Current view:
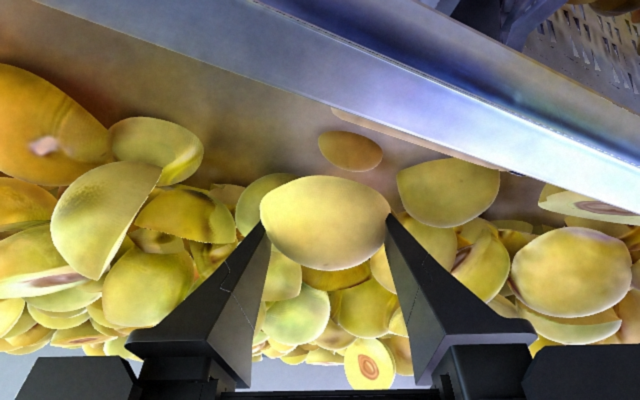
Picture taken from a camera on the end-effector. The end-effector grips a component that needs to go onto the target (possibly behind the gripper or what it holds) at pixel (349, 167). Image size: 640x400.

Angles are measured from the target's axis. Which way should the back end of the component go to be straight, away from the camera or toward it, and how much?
Away from the camera, 13 degrees.

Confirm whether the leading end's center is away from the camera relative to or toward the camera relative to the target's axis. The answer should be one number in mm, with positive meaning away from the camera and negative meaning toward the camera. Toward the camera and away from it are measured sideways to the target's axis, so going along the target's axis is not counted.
-2.9

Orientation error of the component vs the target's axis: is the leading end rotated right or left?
Left

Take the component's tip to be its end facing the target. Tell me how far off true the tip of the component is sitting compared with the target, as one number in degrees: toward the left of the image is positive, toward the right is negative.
8°

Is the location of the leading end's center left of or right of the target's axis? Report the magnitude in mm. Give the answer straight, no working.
10.3 mm left

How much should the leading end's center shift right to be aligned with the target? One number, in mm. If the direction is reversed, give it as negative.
10.3
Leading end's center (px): (326, 213)
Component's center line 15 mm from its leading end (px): (327, 239)
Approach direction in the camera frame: [0.09, -0.92, 0.38]
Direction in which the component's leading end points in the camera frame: [-0.04, -0.82, 0.57]
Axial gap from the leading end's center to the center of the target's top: 30.2 mm
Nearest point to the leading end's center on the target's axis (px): (345, 217)
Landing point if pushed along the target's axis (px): (331, 163)
